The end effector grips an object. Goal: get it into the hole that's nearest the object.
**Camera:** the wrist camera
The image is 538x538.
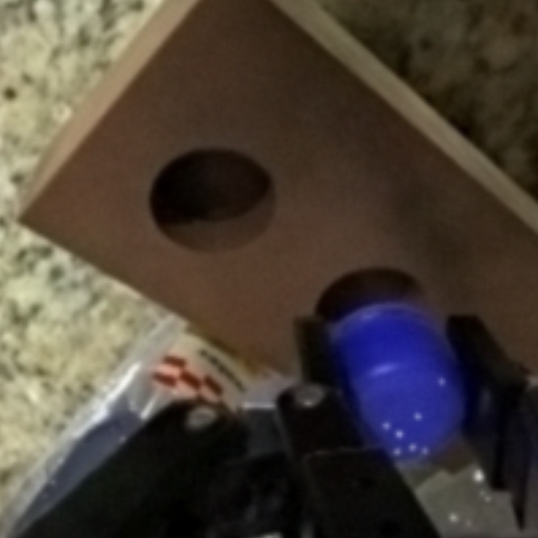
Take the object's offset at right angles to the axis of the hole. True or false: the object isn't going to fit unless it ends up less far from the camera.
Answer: False

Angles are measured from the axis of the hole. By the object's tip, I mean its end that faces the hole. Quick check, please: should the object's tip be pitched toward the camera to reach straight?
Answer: Yes

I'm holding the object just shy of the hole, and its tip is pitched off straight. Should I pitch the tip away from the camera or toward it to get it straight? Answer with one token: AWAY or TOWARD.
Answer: TOWARD

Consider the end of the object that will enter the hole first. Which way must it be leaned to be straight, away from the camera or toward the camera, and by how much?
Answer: Toward the camera, 8°
